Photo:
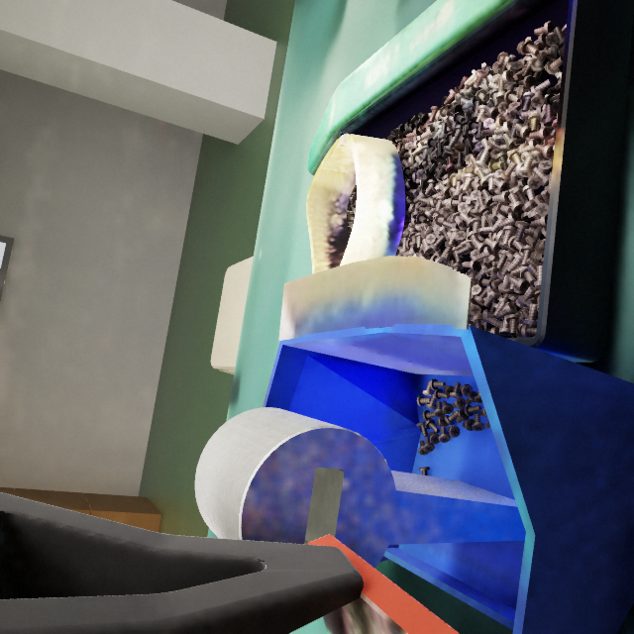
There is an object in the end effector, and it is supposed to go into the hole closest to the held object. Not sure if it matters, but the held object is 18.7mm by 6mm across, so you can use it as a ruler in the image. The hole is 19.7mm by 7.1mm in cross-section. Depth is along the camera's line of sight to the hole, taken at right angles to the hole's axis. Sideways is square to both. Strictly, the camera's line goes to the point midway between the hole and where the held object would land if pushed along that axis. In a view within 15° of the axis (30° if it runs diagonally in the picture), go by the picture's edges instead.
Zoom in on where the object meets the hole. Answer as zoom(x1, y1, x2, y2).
zoom(160, 384, 410, 634)
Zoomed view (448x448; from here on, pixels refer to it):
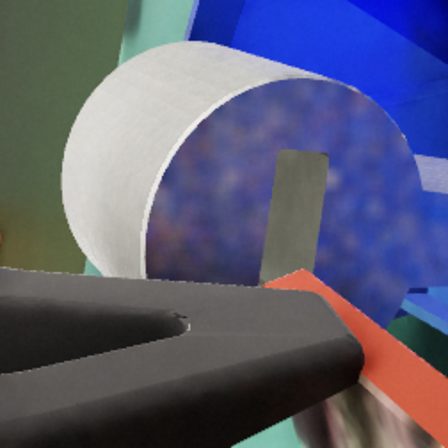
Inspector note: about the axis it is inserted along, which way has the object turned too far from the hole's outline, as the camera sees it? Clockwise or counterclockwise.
counterclockwise
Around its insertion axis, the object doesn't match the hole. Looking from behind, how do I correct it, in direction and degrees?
Clockwise by 24°
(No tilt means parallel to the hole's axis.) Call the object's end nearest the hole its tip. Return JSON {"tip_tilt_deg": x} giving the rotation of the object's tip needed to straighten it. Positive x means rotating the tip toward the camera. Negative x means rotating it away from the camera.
{"tip_tilt_deg": 4}
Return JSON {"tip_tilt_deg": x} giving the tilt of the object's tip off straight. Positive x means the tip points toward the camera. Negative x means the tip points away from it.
{"tip_tilt_deg": -4}
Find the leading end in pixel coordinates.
(300, 353)
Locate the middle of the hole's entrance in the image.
(292, 233)
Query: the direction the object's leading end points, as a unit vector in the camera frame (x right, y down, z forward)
[-0.35, 0.04, 0.94]
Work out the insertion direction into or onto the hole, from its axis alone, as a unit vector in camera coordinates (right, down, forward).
[-0.42, 0.02, 0.91]
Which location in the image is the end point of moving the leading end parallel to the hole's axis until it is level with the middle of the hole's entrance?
(269, 328)
